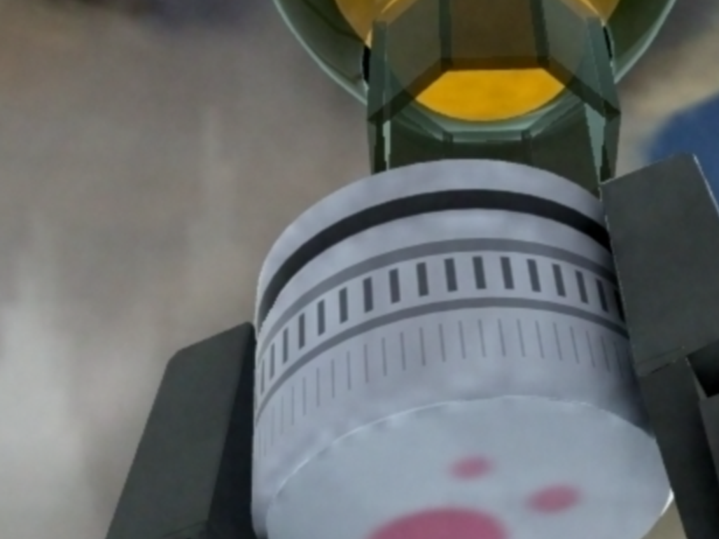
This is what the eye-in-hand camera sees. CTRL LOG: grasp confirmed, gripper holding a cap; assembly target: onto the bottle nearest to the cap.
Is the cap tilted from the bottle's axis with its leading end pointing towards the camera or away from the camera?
Towards
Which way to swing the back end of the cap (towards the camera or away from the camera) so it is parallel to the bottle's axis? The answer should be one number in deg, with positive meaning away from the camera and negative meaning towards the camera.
-3
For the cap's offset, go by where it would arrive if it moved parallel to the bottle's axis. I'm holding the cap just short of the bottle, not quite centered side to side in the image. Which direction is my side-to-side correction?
Rightward.
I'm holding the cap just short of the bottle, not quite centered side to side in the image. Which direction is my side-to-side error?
Leftward.
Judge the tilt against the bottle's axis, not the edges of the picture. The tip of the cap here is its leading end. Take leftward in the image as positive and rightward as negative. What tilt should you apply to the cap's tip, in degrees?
-4°
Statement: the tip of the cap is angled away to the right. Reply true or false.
false
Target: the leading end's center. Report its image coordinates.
(448,293)
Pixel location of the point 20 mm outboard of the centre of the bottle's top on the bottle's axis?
(507,335)
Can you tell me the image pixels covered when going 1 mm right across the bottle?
11.3
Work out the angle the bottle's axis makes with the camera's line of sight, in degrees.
42 degrees
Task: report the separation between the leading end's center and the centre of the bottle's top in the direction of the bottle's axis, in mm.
15.7 mm
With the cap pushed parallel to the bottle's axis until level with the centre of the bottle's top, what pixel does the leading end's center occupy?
(446,157)
